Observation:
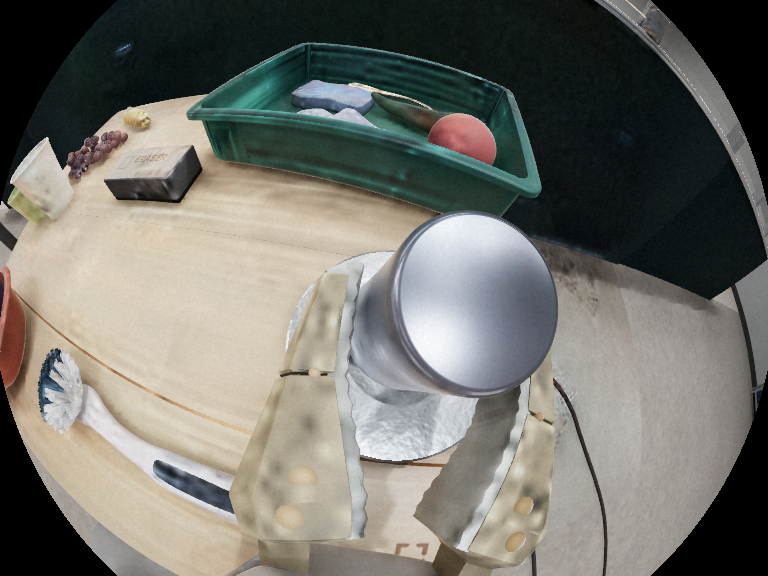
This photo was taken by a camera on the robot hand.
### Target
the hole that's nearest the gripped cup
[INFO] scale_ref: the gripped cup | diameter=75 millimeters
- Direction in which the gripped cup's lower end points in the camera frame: [-0.11, 0.22, 0.97]
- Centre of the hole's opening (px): (401, 347)

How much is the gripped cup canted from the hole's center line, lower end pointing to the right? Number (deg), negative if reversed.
2

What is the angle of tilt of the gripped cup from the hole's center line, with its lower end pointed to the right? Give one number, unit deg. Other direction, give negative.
2

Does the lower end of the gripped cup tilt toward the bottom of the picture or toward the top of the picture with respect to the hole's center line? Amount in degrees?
13 degrees up

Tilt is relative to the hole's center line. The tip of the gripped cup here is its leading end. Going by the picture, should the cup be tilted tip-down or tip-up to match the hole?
tip-down
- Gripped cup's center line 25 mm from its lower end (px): (416, 325)
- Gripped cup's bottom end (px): (407, 328)
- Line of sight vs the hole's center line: 18 degrees
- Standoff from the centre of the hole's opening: 16 mm

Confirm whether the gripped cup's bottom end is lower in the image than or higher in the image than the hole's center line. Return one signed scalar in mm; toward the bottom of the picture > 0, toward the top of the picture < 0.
-8
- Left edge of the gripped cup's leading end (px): (344, 325)
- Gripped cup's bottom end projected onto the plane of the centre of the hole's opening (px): (401, 335)
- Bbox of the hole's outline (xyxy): [343, 294, 456, 405]

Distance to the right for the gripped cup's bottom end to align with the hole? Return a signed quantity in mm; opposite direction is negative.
0
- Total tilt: 13 degrees
